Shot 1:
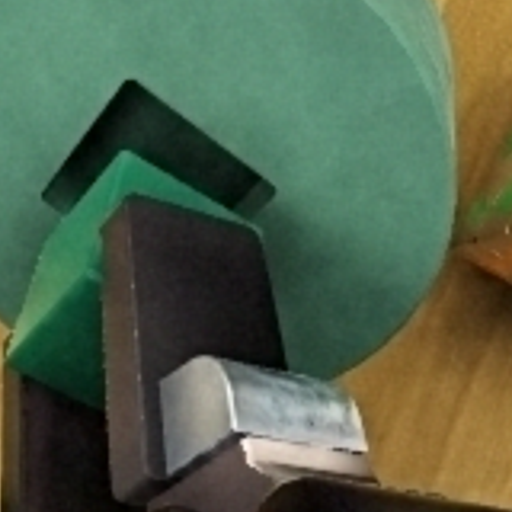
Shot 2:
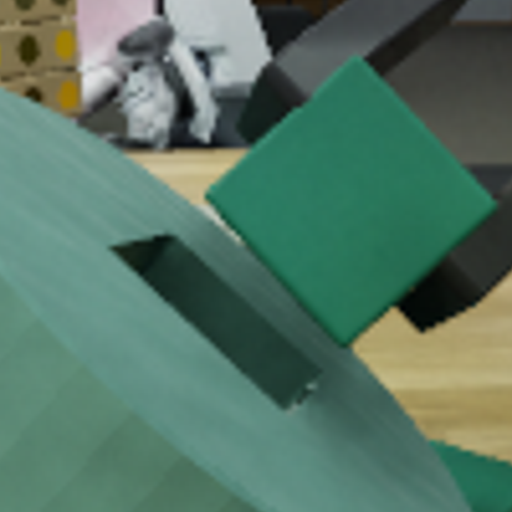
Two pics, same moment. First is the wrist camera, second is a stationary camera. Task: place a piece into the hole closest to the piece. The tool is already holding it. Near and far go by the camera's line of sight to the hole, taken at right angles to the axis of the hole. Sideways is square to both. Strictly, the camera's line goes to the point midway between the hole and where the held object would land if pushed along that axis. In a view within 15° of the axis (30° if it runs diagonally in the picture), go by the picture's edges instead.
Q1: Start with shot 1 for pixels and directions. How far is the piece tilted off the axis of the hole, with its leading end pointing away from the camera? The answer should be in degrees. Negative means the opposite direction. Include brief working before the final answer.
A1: If it were straight, the piece would be seen about 37° from end-on
It's seen about 45° from end-on
Its rear end leans 45 - 37 = 8° away from the camera, so its leading end points toward the camera
So: -8

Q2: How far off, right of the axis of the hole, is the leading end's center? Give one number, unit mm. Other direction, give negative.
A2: 2.8

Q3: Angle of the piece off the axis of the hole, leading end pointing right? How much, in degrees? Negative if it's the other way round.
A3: -10

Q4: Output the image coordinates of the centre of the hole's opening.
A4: [153, 193]

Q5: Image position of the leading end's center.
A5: [151, 235]

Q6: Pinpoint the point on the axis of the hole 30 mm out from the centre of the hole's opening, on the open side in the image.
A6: [92, 305]

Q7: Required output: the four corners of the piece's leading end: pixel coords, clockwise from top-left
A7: [124, 144], [266, 228], [173, 311], [44, 241]

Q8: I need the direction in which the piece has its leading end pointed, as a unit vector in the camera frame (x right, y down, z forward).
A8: [0.17, -0.68, 0.71]

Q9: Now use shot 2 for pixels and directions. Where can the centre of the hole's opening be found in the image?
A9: [225, 315]

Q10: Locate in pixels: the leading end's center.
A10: [275, 278]

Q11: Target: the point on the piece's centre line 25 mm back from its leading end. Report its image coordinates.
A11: [417, 148]

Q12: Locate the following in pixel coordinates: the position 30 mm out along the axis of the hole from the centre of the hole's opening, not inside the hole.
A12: [383, 139]

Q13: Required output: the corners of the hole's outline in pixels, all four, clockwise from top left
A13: [106, 246], [172, 232], [323, 372], [290, 417]

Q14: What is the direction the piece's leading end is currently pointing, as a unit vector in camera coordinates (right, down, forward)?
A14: [-0.74, 0.67, -0.01]

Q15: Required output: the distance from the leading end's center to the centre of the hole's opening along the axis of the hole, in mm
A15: 7.4 mm

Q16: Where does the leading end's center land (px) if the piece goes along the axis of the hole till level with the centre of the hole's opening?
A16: [238, 319]

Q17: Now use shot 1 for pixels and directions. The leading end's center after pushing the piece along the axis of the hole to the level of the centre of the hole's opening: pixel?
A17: [163, 210]

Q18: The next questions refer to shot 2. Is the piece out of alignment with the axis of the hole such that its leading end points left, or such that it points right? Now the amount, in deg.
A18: Left, 6°

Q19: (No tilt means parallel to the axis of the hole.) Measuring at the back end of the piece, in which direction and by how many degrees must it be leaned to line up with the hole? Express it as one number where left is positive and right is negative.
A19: +6°

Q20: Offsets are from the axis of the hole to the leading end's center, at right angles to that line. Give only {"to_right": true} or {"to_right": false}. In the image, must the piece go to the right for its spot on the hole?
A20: {"to_right": false}

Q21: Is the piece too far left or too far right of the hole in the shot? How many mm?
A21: Right, 1.6 mm
